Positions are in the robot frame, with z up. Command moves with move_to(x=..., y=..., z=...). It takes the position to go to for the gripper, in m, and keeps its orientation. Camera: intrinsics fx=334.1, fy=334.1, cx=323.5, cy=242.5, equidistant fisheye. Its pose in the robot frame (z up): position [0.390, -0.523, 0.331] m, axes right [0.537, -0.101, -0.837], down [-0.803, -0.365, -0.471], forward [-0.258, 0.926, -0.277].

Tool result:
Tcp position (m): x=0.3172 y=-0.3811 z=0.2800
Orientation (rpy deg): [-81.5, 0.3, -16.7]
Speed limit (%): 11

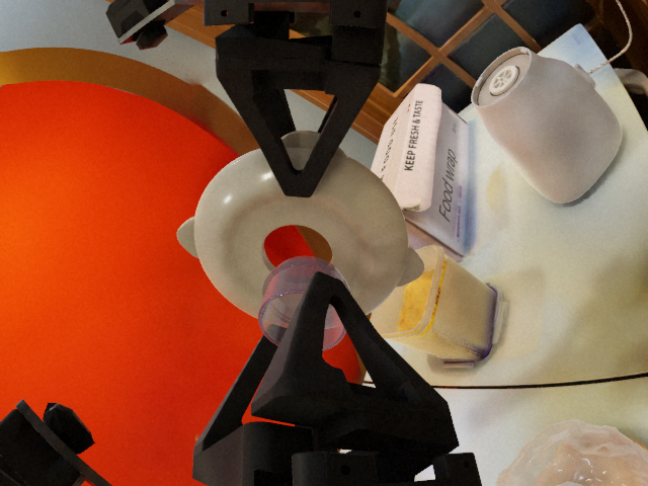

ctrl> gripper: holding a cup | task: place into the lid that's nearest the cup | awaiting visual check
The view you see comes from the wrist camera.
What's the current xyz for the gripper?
x=0.3172 y=-0.3811 z=0.2800

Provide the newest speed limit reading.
11%

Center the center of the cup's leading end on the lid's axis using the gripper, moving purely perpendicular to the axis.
move_to(x=0.3100, y=-0.3789, z=0.2876)
